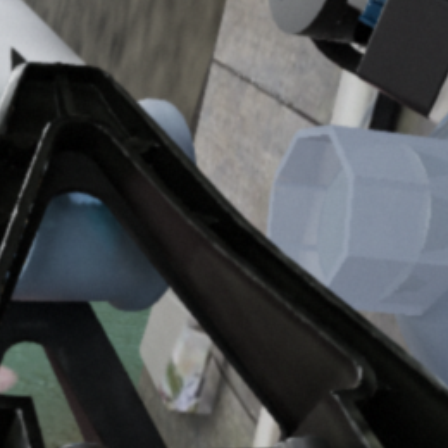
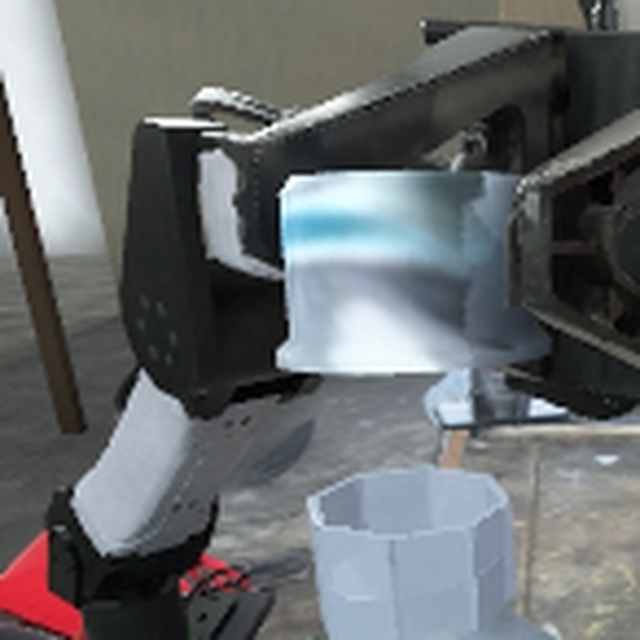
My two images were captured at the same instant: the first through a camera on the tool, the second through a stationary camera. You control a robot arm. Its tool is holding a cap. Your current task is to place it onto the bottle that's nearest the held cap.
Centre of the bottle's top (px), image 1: (305,213)
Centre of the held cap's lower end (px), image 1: (142,205)
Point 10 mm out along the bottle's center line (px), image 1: (244,205)
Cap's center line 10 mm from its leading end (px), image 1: (82,197)
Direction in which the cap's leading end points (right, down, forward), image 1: [0.93, 0.13, 0.36]
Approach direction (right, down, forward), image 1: [0.97, 0.13, 0.22]
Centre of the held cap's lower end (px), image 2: (420,356)
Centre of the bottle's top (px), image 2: (409,497)
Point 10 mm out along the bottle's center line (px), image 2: (402,431)
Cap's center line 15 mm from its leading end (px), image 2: (406,234)
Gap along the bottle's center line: 22.7 mm
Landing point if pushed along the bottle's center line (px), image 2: (435,519)
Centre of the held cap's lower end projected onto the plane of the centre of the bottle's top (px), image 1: (277,222)

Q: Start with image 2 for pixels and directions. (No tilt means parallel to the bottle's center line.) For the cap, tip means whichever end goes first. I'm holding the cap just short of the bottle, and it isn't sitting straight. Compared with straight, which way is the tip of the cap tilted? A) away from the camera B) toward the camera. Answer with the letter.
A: B

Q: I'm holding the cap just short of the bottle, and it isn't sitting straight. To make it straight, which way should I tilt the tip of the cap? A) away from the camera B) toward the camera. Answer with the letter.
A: A

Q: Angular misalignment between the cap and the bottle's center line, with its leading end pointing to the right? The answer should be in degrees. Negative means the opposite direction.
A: +1

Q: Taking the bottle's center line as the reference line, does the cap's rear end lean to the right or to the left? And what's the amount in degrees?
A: 1° left

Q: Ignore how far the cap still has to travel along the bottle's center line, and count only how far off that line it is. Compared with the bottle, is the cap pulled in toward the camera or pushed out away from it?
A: Pulled in
